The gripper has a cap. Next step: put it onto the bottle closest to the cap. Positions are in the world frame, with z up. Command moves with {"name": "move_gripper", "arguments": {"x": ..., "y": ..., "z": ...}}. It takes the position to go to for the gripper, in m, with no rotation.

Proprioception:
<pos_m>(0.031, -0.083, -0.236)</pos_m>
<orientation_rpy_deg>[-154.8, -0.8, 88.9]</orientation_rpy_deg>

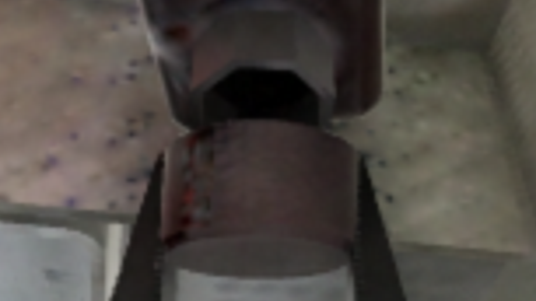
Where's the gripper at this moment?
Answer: (0.031, -0.083, -0.236)

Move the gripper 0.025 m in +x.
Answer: {"name": "move_gripper", "arguments": {"x": 0.056, "y": -0.083, "z": -0.236}}

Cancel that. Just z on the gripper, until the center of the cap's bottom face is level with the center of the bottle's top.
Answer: {"name": "move_gripper", "arguments": {"x": 0.031, "y": -0.083, "z": -0.244}}
